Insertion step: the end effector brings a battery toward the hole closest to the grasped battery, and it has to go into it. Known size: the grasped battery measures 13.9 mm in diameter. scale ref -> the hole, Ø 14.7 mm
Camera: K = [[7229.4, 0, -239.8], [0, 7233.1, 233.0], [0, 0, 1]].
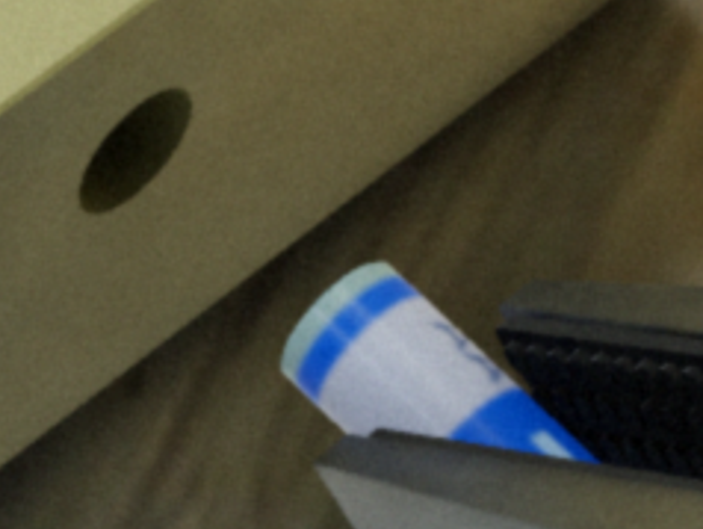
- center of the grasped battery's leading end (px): [332, 315]
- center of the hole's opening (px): [135, 151]
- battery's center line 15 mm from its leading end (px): [446, 422]
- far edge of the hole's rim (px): [159, 171]
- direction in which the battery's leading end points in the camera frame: [-0.66, -0.65, 0.37]
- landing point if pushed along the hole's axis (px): [136, 147]

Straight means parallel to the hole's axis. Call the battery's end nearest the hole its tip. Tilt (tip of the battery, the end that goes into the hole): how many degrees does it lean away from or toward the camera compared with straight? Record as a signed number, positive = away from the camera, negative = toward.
-4°
